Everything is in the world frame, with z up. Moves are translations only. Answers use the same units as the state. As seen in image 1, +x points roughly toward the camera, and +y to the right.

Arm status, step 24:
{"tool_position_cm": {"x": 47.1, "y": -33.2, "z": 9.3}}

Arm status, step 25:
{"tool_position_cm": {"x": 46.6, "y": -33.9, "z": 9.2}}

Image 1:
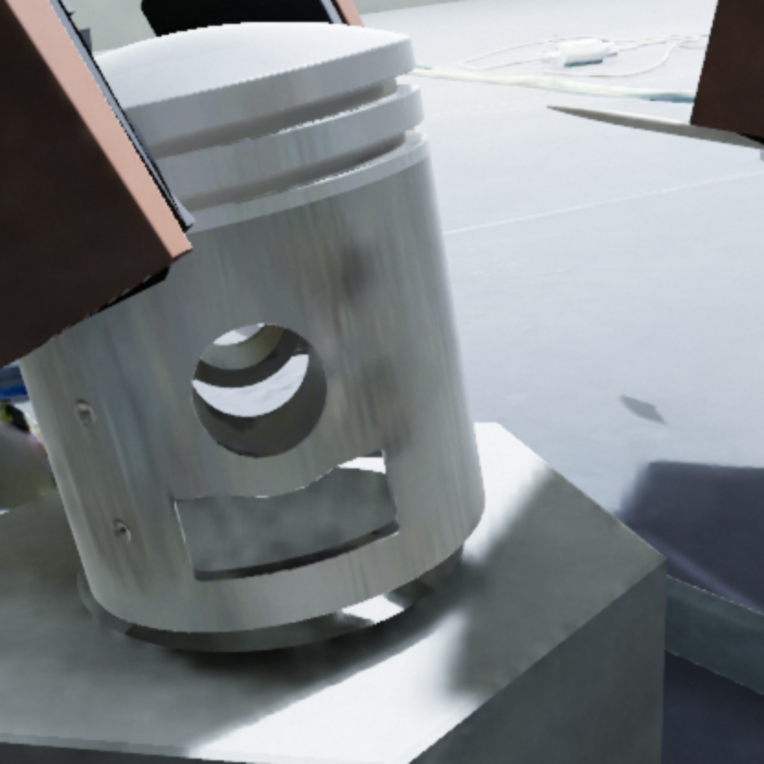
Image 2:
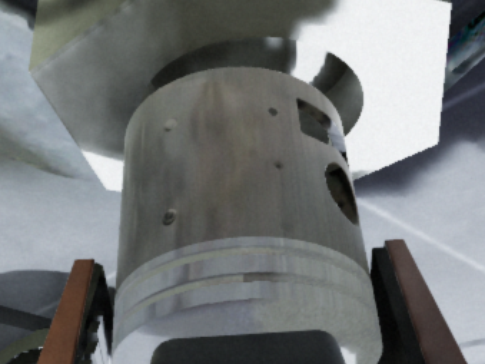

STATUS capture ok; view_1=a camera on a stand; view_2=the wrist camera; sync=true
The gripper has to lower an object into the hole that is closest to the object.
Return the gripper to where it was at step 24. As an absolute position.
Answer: {"x": 47.1, "y": -33.2, "z": 9.3}
